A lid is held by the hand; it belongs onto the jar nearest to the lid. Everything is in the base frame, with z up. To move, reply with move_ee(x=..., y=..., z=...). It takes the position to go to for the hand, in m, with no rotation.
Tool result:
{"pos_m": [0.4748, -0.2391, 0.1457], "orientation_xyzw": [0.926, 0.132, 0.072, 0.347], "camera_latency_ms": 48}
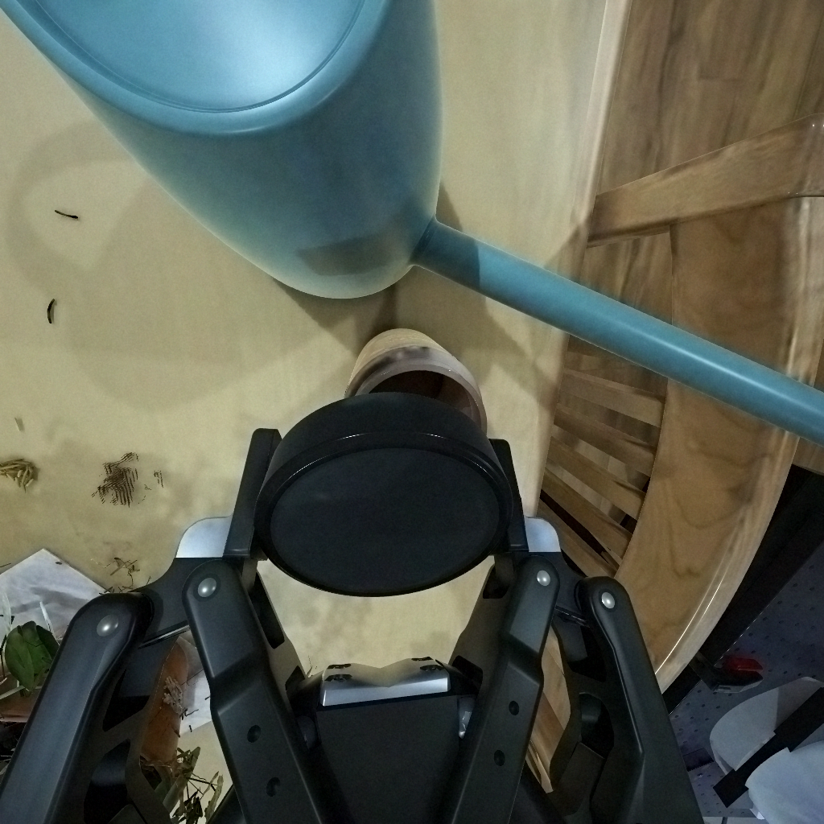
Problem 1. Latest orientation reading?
[0.926, 0.132, 0.072, 0.347]
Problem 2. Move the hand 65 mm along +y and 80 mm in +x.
move_ee(x=0.5548, y=-0.1741, z=0.1457)
